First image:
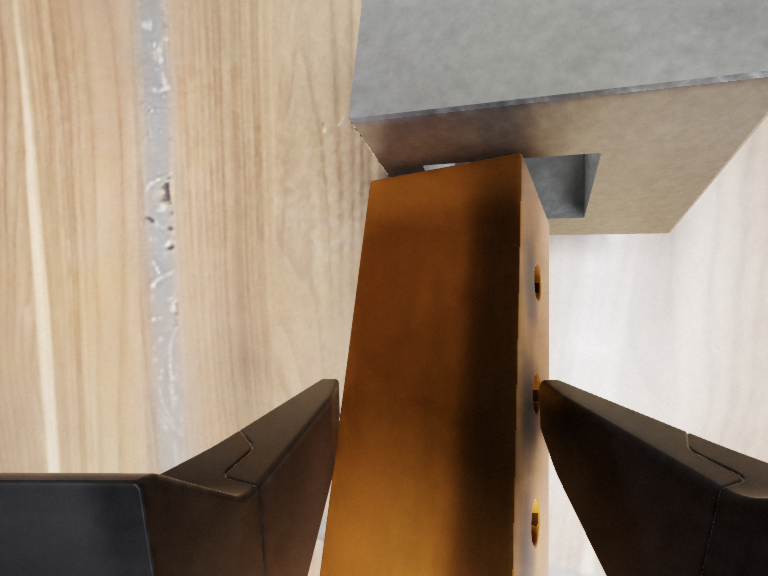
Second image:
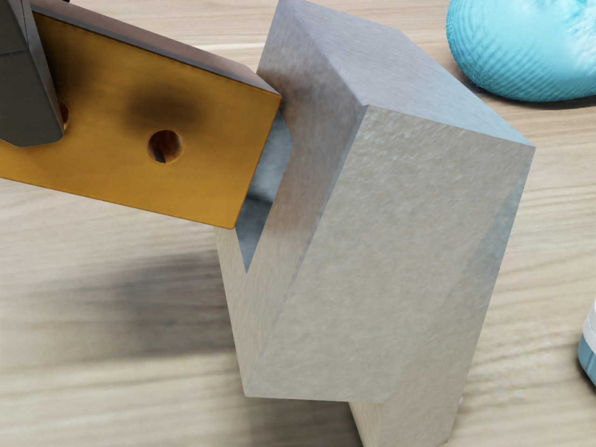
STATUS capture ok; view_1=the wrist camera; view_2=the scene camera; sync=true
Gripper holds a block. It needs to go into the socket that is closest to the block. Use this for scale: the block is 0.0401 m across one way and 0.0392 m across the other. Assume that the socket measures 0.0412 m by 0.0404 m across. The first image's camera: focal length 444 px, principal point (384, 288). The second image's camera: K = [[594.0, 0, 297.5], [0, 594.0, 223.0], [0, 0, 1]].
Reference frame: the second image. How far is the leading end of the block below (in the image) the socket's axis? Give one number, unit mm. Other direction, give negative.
-7
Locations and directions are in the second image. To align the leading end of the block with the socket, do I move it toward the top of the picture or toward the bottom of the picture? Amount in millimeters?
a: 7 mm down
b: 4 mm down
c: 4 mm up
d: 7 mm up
a
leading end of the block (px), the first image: (464, 202)
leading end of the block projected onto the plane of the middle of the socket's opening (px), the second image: (250, 145)
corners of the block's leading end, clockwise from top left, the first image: (369, 179), (521, 151), (549, 223), (426, 236)
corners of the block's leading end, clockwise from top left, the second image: (248, 65), (284, 96), (233, 231), (208, 179)
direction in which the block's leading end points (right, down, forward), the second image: [0.88, 0.21, 0.42]
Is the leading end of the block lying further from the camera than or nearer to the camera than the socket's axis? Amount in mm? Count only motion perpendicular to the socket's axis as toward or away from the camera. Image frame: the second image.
further, 10 mm
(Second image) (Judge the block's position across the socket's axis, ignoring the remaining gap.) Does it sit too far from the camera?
Yes.
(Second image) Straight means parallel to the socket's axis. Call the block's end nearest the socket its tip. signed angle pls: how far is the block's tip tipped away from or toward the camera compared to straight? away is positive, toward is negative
+3°
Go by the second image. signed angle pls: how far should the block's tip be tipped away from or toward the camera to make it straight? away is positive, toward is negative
-3°
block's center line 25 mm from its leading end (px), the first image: (459, 286)
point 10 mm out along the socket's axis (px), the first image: (509, 227)
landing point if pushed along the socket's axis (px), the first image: (464, 193)
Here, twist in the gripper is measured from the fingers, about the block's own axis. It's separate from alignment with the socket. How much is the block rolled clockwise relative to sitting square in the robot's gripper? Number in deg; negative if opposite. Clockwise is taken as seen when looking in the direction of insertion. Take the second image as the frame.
-28
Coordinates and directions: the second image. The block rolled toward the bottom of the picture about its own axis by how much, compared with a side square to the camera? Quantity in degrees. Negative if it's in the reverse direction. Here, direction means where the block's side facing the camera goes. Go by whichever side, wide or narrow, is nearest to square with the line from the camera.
13
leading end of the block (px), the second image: (241, 143)
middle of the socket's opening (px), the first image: (511, 194)
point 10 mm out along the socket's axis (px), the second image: (221, 166)
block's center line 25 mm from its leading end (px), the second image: (157, 118)
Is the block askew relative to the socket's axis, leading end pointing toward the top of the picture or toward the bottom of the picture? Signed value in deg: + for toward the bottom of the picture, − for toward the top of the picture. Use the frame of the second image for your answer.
4
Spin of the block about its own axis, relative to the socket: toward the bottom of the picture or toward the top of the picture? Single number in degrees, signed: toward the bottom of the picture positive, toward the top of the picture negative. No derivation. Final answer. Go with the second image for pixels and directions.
-10
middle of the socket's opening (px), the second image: (255, 172)
